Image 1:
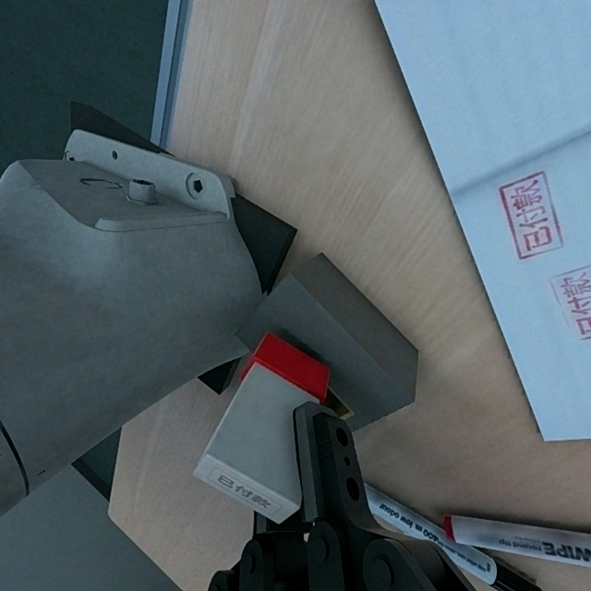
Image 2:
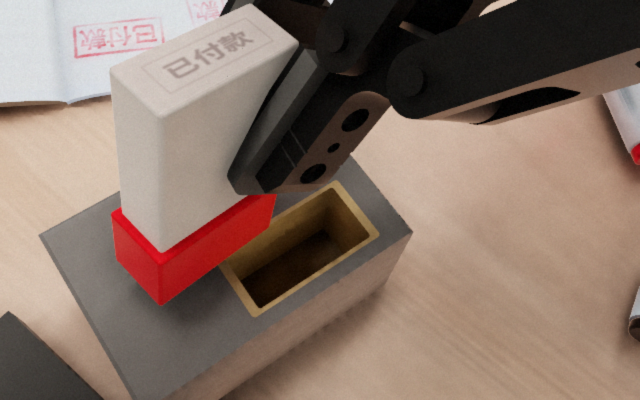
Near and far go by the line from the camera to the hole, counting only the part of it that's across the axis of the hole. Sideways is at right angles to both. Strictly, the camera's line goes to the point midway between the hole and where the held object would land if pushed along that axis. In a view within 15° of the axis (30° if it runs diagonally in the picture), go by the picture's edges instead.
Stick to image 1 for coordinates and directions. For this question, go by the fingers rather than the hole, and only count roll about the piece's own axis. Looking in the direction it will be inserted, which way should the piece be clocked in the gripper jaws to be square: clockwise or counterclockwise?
Clockwise
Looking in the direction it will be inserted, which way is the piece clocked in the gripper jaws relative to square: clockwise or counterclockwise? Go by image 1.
Counterclockwise
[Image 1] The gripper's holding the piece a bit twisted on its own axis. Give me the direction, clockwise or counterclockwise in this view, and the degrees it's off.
Counterclockwise, 16°
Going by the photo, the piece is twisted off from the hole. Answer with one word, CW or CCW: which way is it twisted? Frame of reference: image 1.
CCW
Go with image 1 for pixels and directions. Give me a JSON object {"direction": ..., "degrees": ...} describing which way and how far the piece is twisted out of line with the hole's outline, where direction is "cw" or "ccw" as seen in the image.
{"direction": "ccw", "degrees": 9}
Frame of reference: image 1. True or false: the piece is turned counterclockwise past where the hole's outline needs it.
True
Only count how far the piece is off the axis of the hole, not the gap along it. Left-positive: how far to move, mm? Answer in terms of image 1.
-20.8 mm
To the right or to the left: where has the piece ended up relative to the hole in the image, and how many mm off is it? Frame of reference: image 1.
To the left, 20.8 mm
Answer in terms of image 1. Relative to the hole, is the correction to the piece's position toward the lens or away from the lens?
Away from the lens
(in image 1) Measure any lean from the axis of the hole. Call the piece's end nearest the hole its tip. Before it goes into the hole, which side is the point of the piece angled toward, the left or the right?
It's angled toward the left.
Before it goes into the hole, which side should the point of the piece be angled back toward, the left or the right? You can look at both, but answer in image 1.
It should be angled back toward the right.
